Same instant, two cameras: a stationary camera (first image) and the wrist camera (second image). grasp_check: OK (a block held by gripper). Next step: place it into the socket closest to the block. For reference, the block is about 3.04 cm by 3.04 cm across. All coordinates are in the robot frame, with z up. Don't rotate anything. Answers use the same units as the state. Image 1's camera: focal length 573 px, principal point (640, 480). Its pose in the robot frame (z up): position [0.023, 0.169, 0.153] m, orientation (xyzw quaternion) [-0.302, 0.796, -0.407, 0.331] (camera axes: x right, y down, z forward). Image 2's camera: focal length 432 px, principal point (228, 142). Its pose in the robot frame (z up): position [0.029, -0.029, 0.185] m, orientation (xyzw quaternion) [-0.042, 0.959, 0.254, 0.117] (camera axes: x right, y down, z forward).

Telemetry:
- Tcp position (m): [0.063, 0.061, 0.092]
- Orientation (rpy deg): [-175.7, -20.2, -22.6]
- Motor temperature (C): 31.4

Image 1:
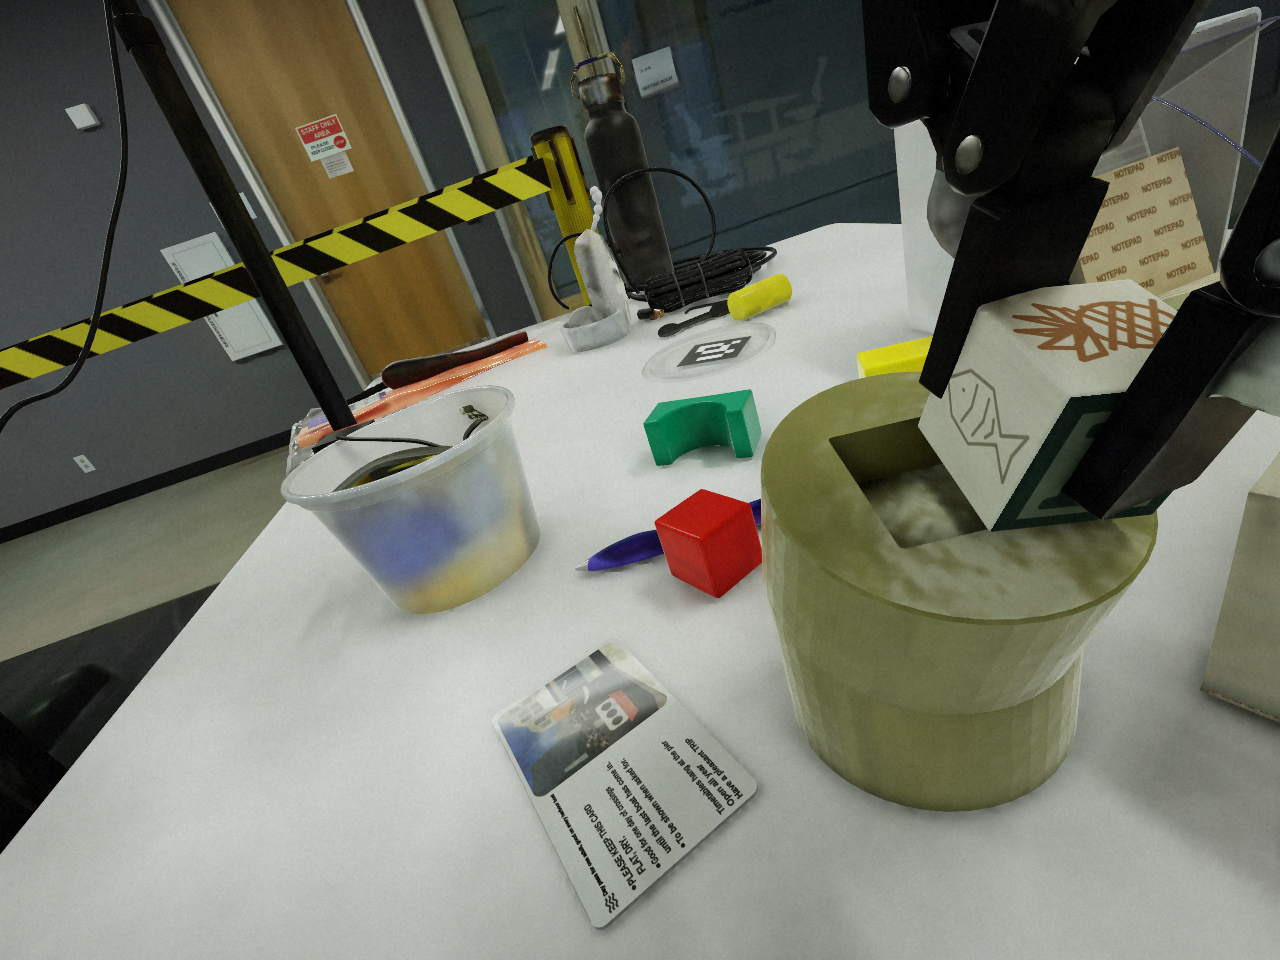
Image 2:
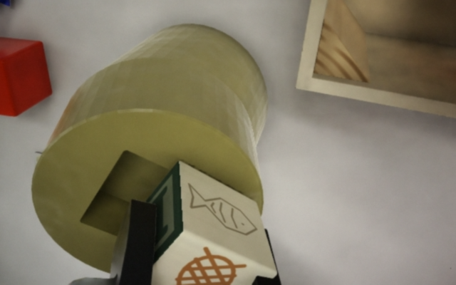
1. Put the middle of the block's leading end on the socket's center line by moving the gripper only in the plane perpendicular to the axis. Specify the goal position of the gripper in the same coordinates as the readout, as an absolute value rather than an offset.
[0.076, 0.065, 0.096]
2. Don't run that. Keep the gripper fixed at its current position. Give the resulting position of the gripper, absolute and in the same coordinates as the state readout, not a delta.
[0.063, 0.061, 0.092]
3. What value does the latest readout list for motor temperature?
31.4 C
